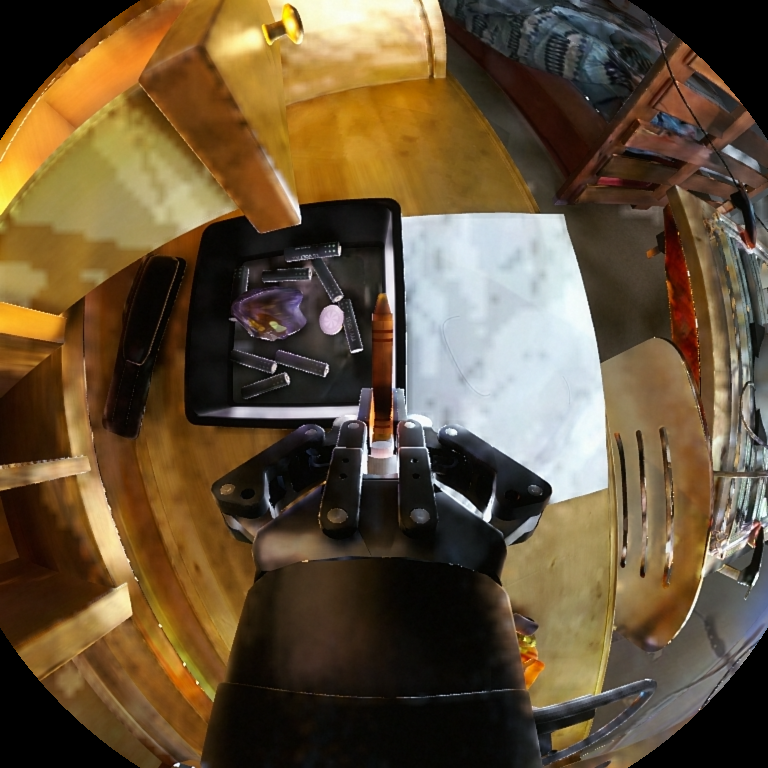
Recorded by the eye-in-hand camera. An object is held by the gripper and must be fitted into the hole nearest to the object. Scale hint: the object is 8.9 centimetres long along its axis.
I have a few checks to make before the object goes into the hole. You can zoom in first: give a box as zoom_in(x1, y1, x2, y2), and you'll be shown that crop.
zoom_in(330, 360, 440, 470)
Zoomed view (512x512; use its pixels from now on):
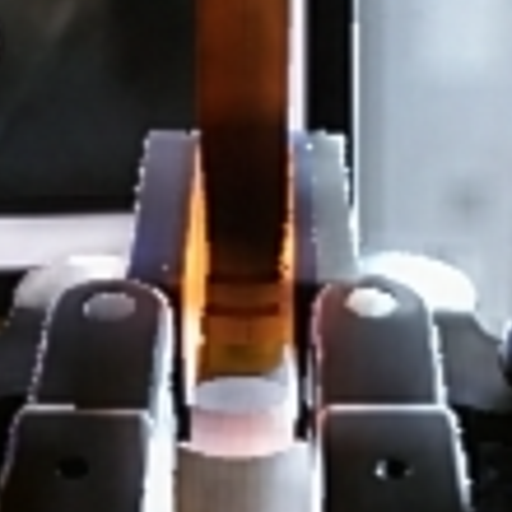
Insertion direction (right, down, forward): [0.01, 0.89, 0.46]

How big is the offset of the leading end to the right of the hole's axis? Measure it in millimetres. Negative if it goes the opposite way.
0.5
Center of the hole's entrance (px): (240, 394)
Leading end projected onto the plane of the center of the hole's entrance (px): (243, 380)
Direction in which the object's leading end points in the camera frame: [0.00, 0.93, 0.37]

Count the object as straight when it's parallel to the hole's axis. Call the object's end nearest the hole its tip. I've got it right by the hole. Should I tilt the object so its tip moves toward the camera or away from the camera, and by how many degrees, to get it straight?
Tip away from the camera, 5.7°

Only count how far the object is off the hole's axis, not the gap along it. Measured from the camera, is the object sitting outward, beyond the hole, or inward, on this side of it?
Outward

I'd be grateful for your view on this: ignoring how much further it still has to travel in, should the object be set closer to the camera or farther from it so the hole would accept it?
closer
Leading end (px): (243, 366)
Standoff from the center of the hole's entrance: 2.5 mm

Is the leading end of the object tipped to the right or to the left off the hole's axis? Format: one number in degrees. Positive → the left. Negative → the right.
1.1
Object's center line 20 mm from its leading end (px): (243, 234)
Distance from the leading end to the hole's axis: 3.2 mm
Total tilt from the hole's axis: 5.8°
